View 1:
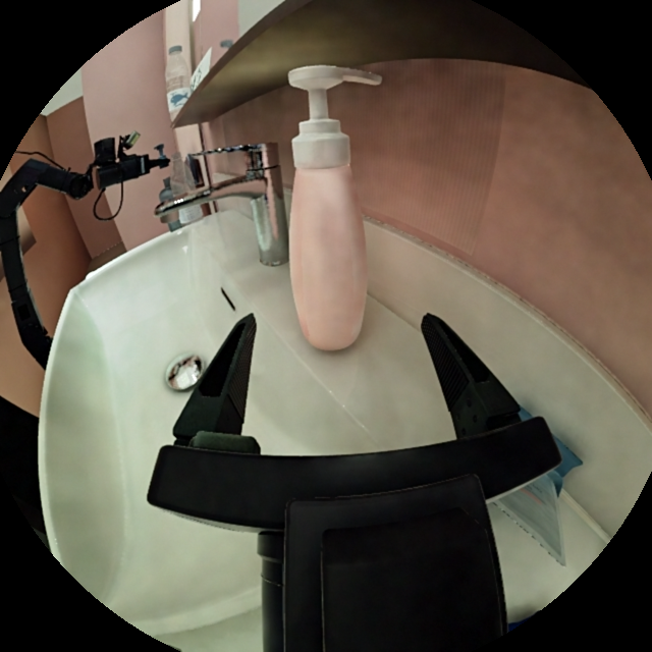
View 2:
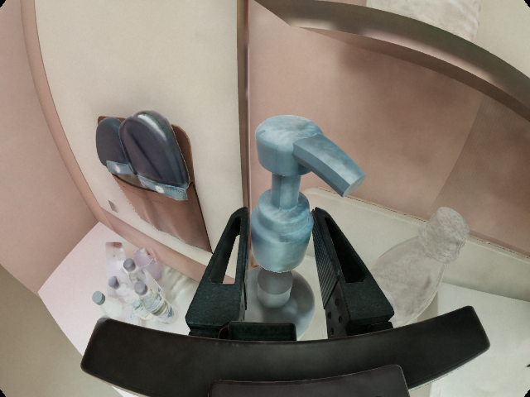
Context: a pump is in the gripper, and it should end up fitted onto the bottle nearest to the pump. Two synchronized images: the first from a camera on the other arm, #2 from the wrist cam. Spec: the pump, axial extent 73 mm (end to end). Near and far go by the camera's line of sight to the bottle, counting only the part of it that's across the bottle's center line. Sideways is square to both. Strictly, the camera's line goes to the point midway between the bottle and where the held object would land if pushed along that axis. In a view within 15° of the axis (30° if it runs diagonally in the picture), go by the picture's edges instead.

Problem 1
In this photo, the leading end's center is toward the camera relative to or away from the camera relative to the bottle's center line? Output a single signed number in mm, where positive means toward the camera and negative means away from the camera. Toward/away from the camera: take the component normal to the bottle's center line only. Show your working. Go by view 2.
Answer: View 2: leading end at (278, 249), bottle at (275, 278)
View 1: leading end at (164, 167), bottle at (166, 178)
Let g be the gap along the axis, d the offset away from view 2's camera, and s the offset to the right in view 2
s ≈ -0.1 mm
In view 2 it looks 16.2 mm out along the axis: 0.45 g + 0.89 d = 16.2
In view 1 it looks 32.1 mm out along the axis: 1.0 g + 0.02 d - 0.07 s = 32.1
Solving: g = 32.1 mm, d = 2.0 mm
Answer: -2.0
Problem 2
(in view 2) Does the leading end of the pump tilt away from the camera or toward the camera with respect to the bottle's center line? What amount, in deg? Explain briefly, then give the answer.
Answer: If it were straight, the pump would be seen about 34° from end-on
It's seen about 35° from end-on
Its top leans 35 - 34 = 1° away from the camera, so its leading end points toward the camera
Answer: 1° toward
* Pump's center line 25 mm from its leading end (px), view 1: (162, 159)
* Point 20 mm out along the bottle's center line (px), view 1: (165, 171)
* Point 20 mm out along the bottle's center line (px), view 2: (277, 263)
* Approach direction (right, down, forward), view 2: [-0.02, 0.73, 0.68]
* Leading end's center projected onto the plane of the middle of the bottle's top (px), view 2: (275, 276)
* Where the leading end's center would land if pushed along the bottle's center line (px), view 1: (167, 177)
